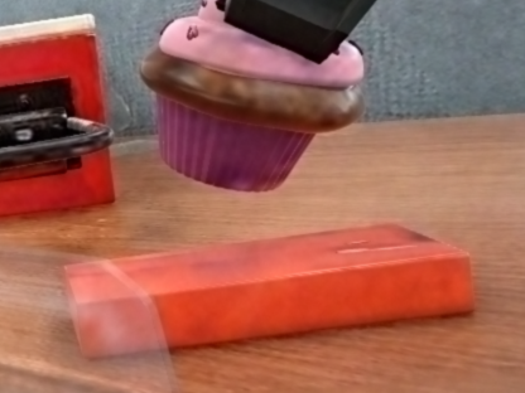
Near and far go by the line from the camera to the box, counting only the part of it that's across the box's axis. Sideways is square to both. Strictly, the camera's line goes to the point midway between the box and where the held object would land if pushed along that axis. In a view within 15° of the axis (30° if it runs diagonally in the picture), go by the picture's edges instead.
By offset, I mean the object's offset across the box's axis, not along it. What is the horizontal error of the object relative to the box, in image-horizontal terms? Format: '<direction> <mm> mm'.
left 4.1 mm
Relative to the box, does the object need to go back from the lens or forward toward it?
Forward toward the lens, 5.0 mm.
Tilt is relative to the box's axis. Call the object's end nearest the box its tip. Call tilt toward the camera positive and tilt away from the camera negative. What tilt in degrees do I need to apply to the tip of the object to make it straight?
+8°
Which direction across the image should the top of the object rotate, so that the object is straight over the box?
Left
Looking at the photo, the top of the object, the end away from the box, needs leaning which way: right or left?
left
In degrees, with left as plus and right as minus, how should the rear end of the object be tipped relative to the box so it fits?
+19°
